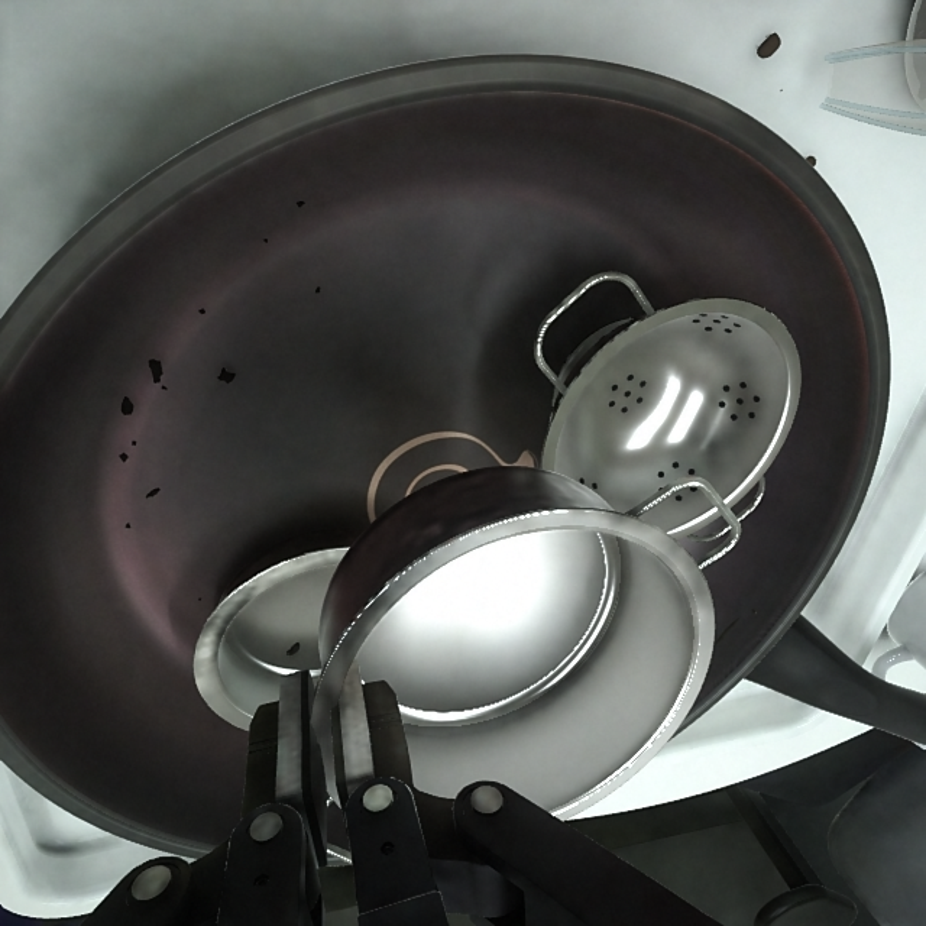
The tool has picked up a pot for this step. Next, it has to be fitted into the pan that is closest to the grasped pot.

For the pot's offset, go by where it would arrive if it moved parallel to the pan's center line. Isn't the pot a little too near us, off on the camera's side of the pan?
Yes
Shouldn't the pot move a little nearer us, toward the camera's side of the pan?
No
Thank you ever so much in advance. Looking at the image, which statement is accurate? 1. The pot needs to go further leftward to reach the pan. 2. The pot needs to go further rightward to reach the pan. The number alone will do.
2
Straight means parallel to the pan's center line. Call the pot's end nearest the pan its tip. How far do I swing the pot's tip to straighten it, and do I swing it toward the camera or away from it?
7°, toward the camera
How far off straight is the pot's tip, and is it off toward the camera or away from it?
7°, away from the camera
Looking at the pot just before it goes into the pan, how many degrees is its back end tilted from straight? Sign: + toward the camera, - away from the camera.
+7°
